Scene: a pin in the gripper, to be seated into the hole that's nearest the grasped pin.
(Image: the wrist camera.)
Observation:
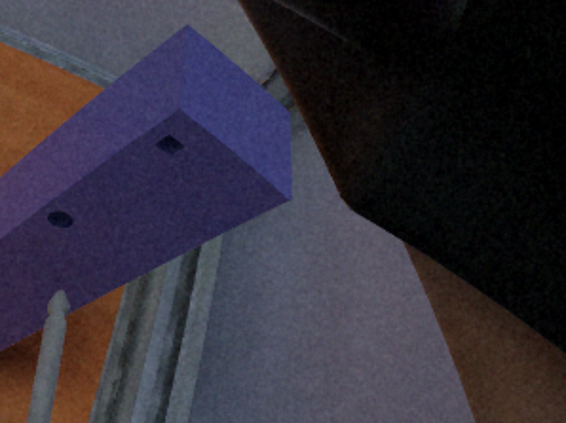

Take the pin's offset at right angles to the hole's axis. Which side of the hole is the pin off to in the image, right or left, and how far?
Right, 5 mm
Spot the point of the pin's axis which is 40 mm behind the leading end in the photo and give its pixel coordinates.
(41, 407)
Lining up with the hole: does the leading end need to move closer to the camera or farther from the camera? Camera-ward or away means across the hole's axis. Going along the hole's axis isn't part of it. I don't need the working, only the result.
Closer
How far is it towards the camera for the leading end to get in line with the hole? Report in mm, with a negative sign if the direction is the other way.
9
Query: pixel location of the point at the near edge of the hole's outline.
(62, 211)
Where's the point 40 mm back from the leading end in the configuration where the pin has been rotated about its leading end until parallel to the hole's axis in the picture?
(33, 416)
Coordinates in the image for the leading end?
(61, 292)
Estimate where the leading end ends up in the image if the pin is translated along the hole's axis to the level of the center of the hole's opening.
(72, 240)
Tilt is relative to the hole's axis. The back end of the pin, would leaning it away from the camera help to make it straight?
Yes
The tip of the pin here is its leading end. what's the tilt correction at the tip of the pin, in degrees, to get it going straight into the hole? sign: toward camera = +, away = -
+8.8°
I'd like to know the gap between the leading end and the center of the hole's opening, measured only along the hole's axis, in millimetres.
19 mm
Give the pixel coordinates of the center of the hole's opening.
(60, 219)
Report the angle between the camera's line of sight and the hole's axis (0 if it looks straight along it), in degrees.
51.6°
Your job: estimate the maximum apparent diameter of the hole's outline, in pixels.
26 px
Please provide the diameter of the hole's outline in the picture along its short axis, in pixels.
16 px
